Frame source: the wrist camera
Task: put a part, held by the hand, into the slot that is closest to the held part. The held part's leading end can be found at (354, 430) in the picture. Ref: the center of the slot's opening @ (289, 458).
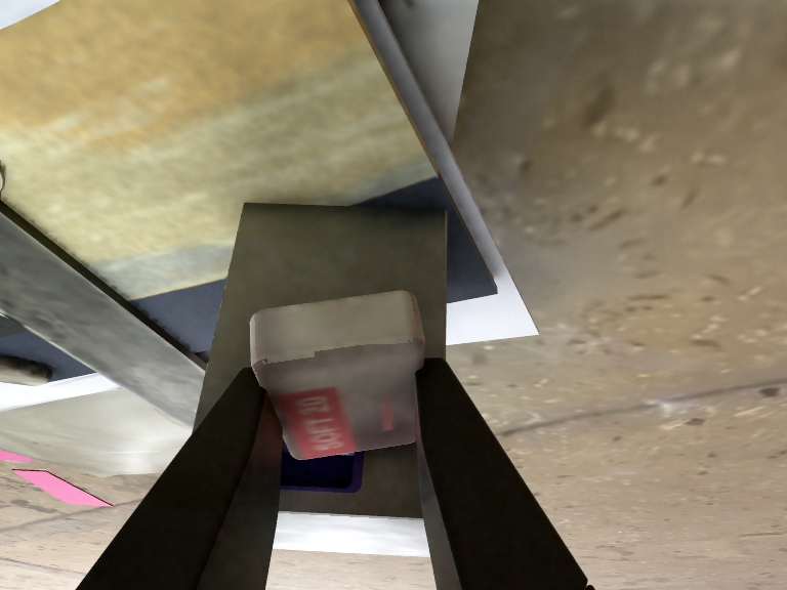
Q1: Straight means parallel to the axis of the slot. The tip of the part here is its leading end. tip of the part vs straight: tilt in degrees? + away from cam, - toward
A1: -3°
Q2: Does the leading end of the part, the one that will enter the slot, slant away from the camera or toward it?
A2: toward
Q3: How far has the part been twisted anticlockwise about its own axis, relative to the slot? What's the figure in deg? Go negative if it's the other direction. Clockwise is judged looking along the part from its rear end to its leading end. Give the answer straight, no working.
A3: 12
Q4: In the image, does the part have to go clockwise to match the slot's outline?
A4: Yes.
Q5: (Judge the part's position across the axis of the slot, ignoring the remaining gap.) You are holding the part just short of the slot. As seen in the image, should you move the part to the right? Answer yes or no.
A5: No
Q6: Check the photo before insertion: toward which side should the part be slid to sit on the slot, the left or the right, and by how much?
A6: The left, 11.3 mm
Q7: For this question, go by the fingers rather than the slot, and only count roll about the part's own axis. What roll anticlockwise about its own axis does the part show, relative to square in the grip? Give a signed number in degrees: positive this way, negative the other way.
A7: 6
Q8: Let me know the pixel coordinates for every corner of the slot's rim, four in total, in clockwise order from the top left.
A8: (230, 430), (355, 435), (350, 488), (220, 482)
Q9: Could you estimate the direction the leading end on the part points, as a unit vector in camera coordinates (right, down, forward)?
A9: [0.02, 0.57, 0.82]
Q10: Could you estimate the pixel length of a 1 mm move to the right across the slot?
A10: 6.2
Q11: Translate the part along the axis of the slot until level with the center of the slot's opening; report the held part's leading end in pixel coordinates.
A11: (356, 444)
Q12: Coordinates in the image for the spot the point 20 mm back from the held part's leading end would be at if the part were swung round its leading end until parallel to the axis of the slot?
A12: (345, 376)
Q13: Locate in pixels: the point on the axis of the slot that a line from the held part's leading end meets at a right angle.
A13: (282, 444)
